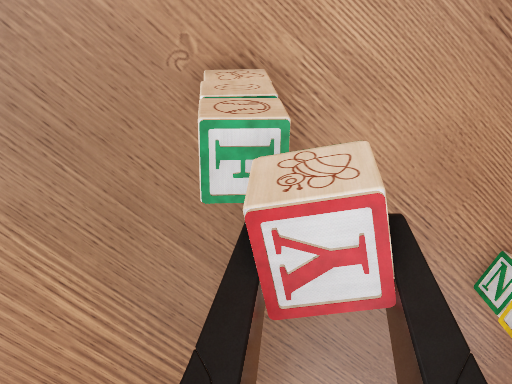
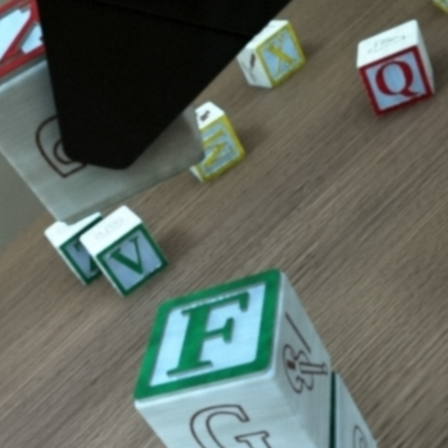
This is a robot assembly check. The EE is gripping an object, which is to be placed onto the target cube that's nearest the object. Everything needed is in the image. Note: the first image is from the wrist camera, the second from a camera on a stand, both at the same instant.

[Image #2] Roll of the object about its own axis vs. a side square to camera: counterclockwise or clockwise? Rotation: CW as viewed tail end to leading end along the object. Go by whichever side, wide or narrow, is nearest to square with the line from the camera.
Clockwise
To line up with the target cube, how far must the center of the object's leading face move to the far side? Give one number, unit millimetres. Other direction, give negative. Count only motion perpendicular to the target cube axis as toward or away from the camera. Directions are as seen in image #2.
-16.1
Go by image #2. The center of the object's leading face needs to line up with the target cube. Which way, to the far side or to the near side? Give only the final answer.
Near side
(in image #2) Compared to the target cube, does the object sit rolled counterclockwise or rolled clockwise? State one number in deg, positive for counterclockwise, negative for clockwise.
+12
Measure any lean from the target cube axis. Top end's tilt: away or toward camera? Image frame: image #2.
toward
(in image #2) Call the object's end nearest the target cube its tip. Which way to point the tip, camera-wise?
Toward the camera.
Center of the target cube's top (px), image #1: [244, 162]
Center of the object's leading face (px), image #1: [317, 198]
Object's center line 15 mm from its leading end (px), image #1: [320, 226]
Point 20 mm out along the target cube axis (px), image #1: [249, 186]
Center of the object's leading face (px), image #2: [129, 150]
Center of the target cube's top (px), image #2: [207, 331]
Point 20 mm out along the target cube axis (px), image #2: [158, 256]
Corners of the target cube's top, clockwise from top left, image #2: [159, 303], [280, 266], [268, 368], [130, 400]
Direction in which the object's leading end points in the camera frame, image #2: [0.46, 0.58, 0.67]
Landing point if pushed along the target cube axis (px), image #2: [209, 280]
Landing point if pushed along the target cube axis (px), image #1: [297, 155]
